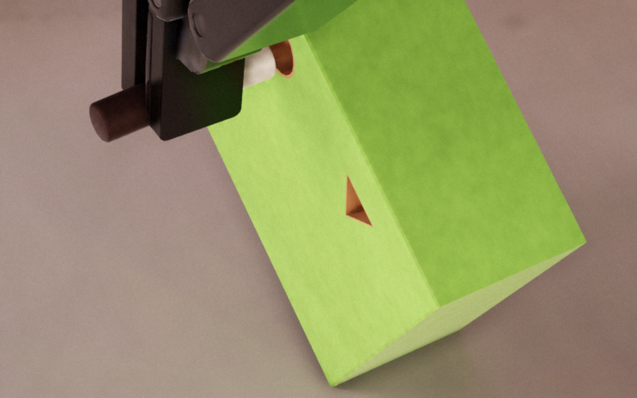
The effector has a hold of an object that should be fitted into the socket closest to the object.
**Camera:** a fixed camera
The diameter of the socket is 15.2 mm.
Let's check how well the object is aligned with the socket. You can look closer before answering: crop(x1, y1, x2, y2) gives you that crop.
crop(170, 0, 330, 160)
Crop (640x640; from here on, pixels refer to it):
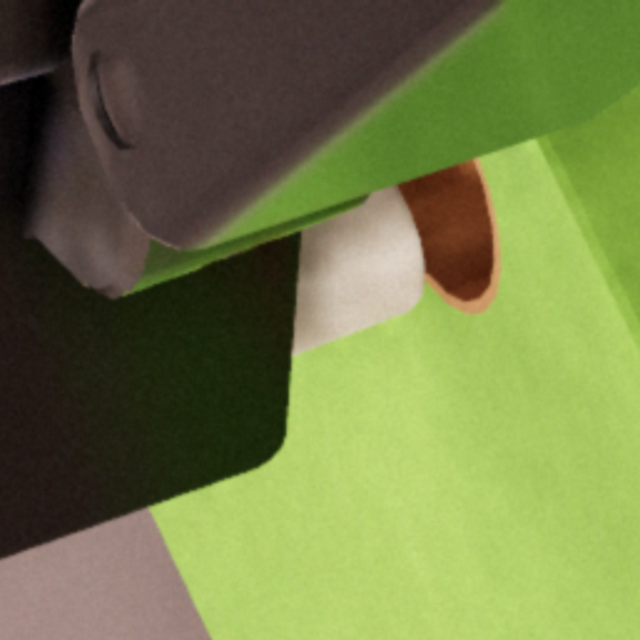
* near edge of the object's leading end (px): (417, 217)
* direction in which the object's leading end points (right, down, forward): [0.85, -0.36, 0.38]

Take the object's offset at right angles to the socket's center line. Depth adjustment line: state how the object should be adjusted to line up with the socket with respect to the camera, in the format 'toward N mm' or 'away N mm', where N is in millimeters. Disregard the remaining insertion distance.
toward 2.2 mm

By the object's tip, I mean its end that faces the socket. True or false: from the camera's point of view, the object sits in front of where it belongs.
False
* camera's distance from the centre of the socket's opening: 44.8 cm
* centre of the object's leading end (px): (387, 229)
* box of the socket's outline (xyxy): [367, 55, 493, 301]
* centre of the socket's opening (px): (429, 179)
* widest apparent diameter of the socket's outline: 261 px
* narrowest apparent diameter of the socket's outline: 95 px
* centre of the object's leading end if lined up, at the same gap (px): (388, 194)
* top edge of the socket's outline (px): (384, 56)
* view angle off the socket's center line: 68 degrees
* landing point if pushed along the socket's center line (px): (427, 213)
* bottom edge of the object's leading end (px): (417, 308)
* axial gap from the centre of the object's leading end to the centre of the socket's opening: 0.0027 m
